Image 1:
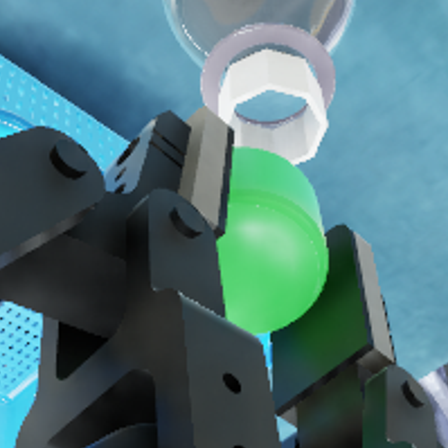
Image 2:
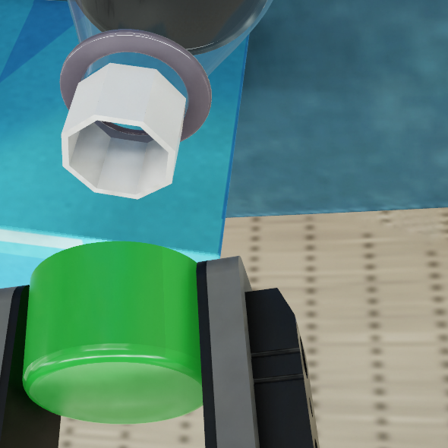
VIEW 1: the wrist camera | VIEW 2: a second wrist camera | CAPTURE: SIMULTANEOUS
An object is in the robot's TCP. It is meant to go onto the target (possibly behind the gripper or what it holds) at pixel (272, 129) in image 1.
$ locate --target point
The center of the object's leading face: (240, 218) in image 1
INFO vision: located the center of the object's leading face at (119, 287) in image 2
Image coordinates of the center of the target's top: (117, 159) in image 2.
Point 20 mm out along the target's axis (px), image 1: (278, 183)
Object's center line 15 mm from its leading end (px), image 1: (242, 259)
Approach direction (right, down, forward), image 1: [-0.09, -0.68, 0.73]
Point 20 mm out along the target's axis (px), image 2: (97, 234)
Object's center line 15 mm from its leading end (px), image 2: (118, 371)
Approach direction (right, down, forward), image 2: [0.22, -0.75, 0.63]
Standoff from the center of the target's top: 34.7 mm
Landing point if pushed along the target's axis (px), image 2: (151, 144)
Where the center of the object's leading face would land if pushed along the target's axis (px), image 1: (237, 118)
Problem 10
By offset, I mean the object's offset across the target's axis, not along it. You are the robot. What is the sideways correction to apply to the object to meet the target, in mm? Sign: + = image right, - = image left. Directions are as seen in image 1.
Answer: +8.1 mm
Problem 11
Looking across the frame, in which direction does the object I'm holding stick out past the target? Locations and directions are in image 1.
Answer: To the left.
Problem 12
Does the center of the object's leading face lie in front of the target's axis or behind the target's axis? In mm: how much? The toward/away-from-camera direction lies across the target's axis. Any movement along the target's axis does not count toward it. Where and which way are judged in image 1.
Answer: In front, 3.9 mm
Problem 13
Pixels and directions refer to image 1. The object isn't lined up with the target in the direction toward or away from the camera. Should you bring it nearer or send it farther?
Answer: Farther
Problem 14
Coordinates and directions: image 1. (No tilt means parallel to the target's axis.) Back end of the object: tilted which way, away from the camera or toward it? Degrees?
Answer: Toward the camera, 11.9°
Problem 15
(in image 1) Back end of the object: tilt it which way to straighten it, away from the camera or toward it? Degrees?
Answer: Away from the camera, 11.9°
